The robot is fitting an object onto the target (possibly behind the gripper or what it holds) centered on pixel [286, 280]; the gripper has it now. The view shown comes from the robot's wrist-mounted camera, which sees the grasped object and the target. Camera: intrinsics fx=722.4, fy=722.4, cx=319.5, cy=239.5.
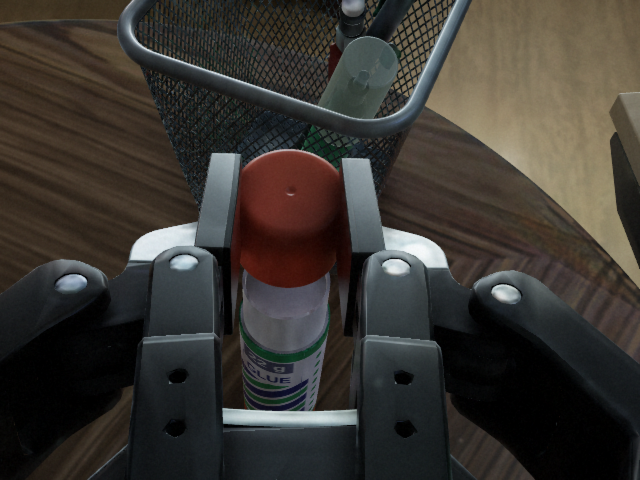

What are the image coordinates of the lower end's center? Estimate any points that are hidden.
(287,242)
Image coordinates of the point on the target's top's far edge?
(288,242)
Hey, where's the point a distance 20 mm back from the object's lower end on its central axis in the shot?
(290,194)
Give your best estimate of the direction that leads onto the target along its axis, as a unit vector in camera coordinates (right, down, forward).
[-0.07, 0.54, 0.84]
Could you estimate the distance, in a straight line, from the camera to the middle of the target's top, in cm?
19.1 cm
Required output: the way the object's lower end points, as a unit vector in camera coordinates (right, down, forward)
[-0.07, 0.54, 0.84]
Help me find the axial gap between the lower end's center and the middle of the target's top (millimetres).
14 mm
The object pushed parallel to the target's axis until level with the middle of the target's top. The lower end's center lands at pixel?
(285,271)
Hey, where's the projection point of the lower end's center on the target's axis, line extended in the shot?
(288,251)
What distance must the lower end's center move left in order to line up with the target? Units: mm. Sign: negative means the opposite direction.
0
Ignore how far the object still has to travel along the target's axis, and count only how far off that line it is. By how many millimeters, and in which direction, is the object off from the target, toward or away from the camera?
3 mm away from the camera
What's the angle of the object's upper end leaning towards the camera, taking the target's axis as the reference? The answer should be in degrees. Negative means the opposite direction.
+0.3
